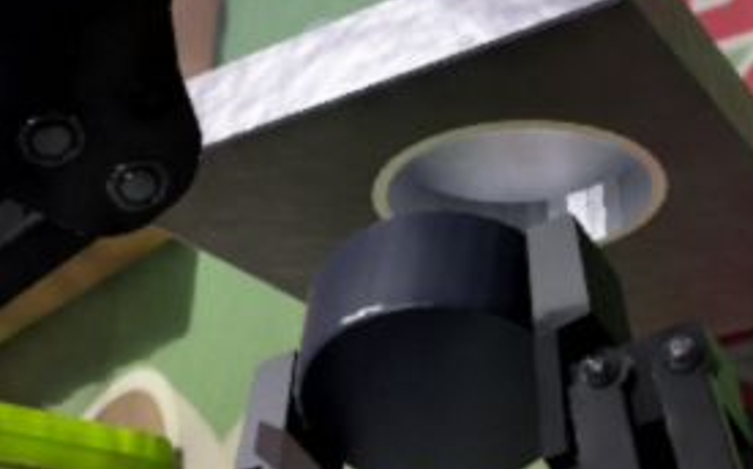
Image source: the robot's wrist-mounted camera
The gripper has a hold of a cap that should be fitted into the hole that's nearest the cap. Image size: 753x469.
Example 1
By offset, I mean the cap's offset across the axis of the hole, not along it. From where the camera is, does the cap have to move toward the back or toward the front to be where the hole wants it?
back

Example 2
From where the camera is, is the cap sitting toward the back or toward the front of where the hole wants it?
front

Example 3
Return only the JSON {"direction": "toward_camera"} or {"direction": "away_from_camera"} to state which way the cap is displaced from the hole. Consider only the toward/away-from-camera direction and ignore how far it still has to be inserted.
{"direction": "toward_camera"}

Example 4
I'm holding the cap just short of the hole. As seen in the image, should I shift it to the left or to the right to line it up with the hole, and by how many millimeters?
To the right, 13 mm

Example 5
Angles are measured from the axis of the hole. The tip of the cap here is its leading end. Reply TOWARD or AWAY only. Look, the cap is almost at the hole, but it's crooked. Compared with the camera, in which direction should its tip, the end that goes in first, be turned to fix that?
TOWARD

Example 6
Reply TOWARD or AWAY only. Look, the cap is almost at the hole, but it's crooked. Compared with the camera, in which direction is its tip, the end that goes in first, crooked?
AWAY
